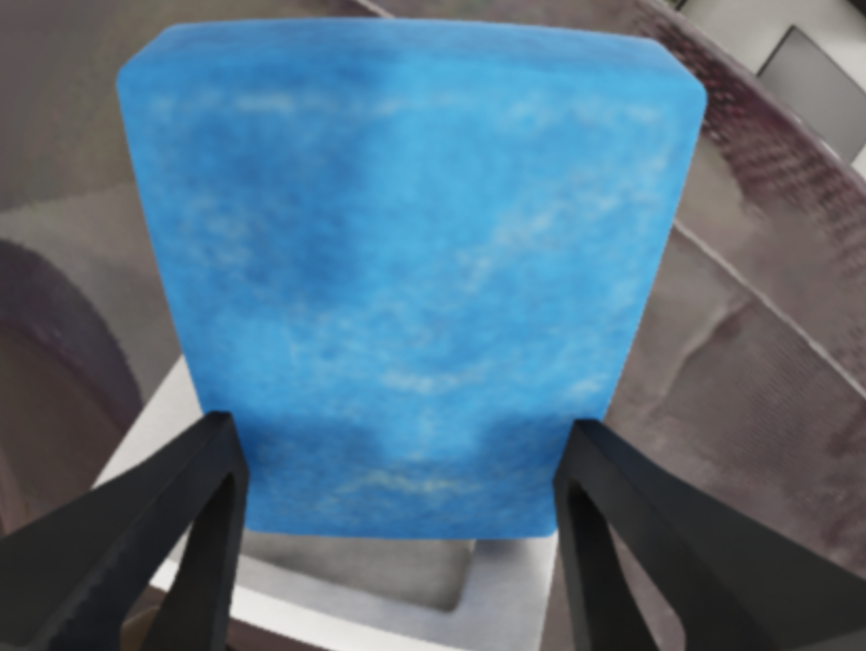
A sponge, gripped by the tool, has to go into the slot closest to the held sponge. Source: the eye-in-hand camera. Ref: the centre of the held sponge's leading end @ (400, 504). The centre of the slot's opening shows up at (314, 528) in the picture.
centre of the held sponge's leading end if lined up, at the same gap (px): (310, 513)
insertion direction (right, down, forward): [-0.02, 0.76, 0.65]
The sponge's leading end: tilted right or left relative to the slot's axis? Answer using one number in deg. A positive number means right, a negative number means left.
-1.1
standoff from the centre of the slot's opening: 7.5 mm
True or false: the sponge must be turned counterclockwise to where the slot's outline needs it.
False
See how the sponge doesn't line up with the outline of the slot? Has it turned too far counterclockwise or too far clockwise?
counterclockwise
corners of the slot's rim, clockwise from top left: (201, 449), (479, 522), (456, 615), (158, 524)
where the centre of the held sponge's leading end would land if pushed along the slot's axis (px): (400, 519)
